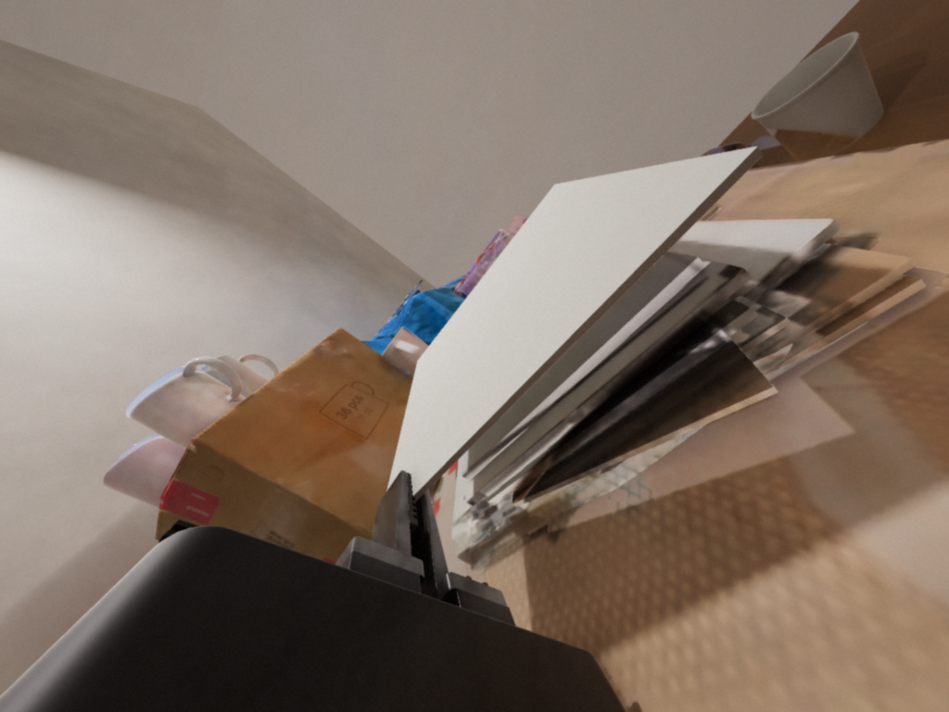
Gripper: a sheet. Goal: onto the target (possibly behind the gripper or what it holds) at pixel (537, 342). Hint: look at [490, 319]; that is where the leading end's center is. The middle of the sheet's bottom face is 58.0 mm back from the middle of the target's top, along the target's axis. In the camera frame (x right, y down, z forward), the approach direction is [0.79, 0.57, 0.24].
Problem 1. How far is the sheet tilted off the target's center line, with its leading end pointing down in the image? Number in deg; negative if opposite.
-1
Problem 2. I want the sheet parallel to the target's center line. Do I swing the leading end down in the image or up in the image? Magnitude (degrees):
down, 1°
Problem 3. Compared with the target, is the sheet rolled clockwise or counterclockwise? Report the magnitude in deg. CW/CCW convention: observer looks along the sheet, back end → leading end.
counterclockwise, 1°
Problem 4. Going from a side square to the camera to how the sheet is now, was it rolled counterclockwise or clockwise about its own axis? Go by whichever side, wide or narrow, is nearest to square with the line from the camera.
clockwise
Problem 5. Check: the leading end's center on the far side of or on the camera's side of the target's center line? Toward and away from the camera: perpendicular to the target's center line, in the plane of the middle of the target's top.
camera's side
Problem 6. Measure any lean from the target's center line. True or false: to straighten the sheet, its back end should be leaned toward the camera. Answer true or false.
false
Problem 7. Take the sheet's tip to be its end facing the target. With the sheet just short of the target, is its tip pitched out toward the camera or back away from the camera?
Back away from the camera
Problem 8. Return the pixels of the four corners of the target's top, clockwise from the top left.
[595, 238], [699, 256], [460, 478], [470, 378]
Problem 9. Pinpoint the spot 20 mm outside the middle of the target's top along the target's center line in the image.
[520, 329]
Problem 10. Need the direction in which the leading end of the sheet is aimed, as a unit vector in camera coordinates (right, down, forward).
[0.79, 0.52, 0.33]
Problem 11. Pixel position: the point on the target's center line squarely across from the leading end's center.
[487, 303]
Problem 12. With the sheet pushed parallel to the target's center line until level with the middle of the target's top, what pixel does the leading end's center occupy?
[551, 366]
